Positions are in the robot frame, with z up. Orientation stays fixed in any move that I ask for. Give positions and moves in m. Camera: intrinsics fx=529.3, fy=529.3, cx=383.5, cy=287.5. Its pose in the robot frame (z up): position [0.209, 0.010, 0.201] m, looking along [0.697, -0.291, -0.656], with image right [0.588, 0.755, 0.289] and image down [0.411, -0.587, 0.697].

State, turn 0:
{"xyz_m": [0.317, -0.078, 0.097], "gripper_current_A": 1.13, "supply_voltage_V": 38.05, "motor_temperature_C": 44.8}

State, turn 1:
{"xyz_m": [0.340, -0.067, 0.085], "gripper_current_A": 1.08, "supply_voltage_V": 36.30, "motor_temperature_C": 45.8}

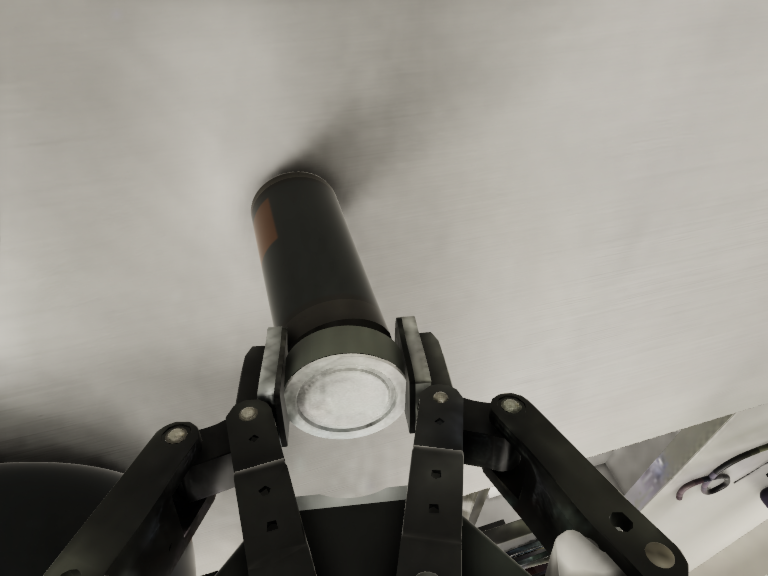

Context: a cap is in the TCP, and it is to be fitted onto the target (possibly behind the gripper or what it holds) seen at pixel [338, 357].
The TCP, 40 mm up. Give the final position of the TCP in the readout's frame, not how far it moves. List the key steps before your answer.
Now at [0.340, -0.067, 0.085]
Move by [0.000, 0.000, 0.040]
x: 0.340 + 0.000 = 0.340
y: -0.067 + 0.000 = -0.067
z: 0.085 + 0.040 = 0.125
So: [0.340, -0.067, 0.125]
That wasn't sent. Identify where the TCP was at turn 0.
[0.317, -0.078, 0.097]
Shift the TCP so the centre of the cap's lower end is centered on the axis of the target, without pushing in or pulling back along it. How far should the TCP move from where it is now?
[0.005, -0.004, 0.000]
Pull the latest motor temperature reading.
45.8 C
